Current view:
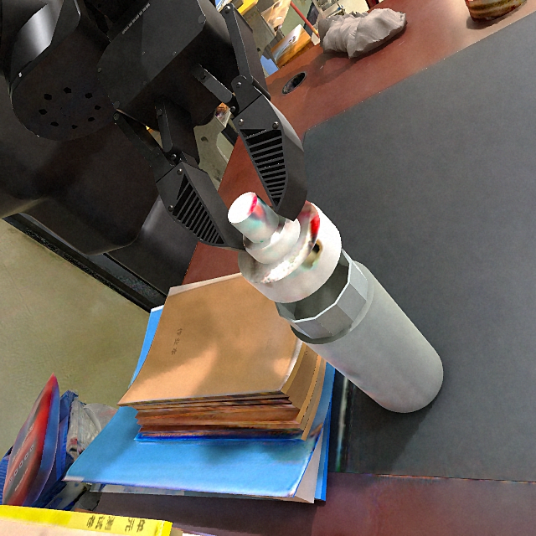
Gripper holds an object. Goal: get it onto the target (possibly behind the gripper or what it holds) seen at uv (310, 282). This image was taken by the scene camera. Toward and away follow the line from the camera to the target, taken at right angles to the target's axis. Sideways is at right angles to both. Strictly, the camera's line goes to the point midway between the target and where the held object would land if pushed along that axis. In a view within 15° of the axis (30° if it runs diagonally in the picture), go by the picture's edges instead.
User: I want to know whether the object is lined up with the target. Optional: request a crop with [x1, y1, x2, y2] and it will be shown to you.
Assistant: [160, 170, 400, 410]
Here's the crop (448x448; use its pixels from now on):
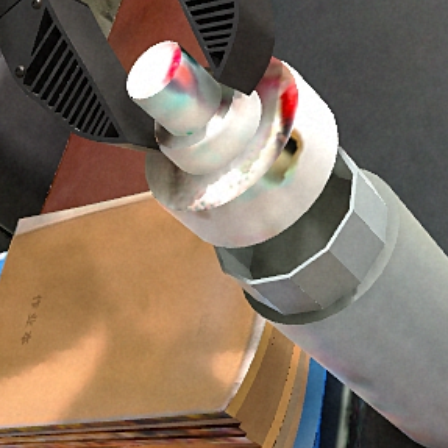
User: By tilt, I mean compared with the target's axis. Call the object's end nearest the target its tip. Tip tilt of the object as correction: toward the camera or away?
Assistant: As correction, the tip should be tilted 7° toward the camera.
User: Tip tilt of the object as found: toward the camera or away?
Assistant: As found, the tip is tilted 7° away from the camera.
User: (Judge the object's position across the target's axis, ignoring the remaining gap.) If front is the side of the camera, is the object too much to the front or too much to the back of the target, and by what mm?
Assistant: Too much to the back, 17.8 mm.
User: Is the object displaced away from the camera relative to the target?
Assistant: Yes
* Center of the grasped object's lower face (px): (254, 164)
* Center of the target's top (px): (281, 208)
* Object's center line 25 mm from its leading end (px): (212, 125)
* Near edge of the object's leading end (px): (304, 213)
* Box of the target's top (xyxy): [213, 140, 356, 284]
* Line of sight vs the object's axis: 46 deg
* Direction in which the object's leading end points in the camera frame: [0.58, 0.48, 0.66]
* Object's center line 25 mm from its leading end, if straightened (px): (210, 119)
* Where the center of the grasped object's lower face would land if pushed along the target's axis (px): (266, 175)
